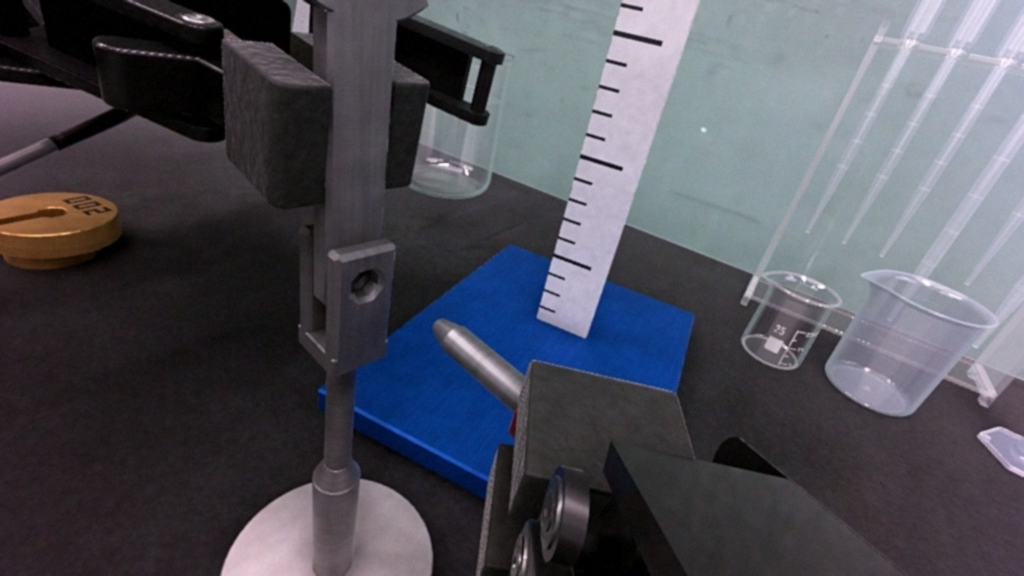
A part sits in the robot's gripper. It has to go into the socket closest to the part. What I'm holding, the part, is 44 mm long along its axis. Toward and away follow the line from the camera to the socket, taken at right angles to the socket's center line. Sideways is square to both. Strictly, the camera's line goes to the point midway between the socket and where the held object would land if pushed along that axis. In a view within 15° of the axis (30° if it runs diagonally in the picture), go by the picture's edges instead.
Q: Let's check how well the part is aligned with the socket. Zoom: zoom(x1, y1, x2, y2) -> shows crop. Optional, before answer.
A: zoom(310, 220, 550, 460)
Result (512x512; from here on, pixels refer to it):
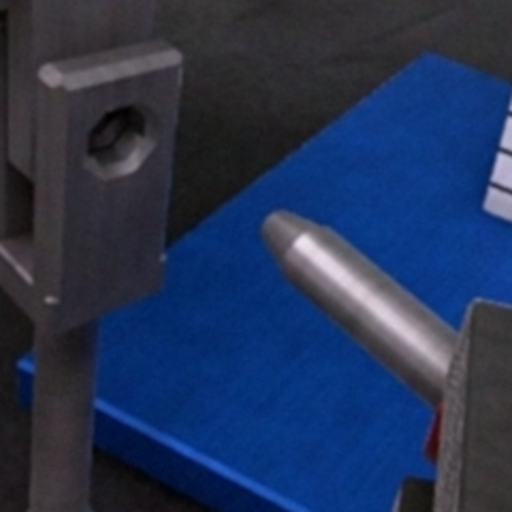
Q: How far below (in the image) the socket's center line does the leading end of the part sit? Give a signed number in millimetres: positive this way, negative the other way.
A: -2.7
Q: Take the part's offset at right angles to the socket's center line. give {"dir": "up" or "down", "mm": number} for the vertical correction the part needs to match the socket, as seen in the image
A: {"dir": "down", "mm": 2.7}
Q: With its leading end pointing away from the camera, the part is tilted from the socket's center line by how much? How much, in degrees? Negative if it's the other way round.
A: -0.6
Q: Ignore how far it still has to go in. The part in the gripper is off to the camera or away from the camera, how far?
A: Away from the camera, 2.2 mm.
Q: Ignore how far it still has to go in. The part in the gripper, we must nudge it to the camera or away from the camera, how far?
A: To the camera, 2.2 mm.
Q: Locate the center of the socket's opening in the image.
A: (121, 140)
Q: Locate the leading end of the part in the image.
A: (272, 223)
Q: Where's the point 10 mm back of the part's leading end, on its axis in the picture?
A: (359, 297)
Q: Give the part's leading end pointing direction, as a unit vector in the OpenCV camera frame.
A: [-0.71, -0.50, 0.50]
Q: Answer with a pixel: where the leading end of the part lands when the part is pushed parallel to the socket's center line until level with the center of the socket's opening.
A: (157, 127)
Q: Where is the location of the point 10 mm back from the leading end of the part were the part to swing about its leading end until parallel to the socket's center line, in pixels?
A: (359, 296)
